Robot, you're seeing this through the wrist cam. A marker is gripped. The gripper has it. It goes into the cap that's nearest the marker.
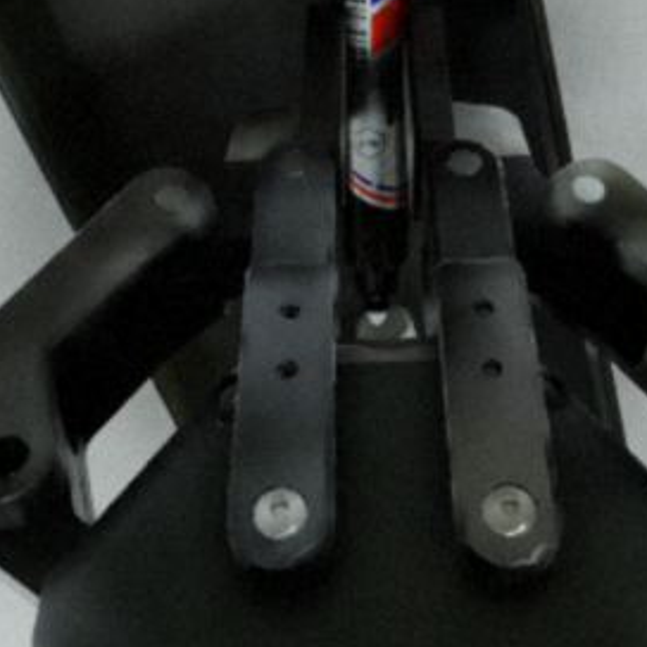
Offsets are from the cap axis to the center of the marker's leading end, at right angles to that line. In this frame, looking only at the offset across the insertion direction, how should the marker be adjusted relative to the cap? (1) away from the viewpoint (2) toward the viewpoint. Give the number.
1
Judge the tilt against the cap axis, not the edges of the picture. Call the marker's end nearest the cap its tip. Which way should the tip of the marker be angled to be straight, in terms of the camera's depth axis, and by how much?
Toward the camera, 3°
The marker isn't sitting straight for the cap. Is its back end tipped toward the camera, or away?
Toward
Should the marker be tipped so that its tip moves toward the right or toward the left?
Its tip should move toward the right.
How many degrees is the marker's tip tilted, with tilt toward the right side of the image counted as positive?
-14°
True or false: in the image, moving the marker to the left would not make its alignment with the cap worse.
False
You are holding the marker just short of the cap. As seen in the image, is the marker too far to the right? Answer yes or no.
No
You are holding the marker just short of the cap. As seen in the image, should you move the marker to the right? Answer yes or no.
Yes
